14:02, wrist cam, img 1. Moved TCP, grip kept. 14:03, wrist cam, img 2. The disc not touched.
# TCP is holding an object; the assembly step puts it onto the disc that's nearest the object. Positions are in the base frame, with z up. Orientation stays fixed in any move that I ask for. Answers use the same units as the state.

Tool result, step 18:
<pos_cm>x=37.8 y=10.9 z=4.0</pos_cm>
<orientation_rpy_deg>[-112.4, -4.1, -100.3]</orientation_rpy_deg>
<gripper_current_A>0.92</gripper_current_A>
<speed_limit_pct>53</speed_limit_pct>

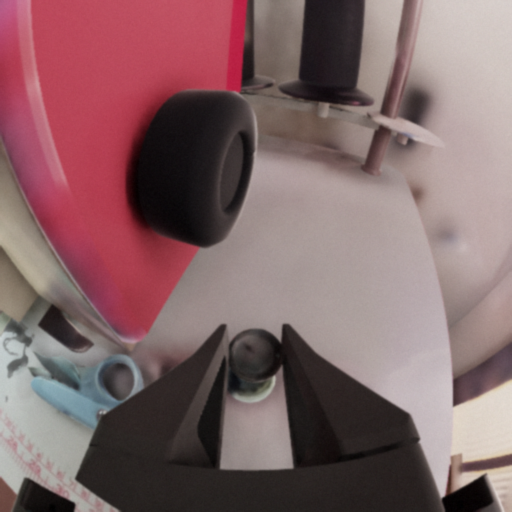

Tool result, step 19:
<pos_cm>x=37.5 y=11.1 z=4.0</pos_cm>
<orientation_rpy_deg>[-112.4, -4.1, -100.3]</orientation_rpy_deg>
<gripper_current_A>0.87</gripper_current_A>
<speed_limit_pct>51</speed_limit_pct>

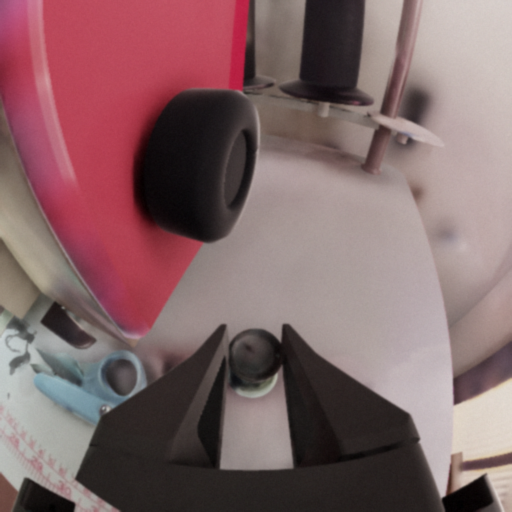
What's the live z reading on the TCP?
4.0
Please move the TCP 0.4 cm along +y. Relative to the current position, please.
x=0.0 y=0.4 z=0.0
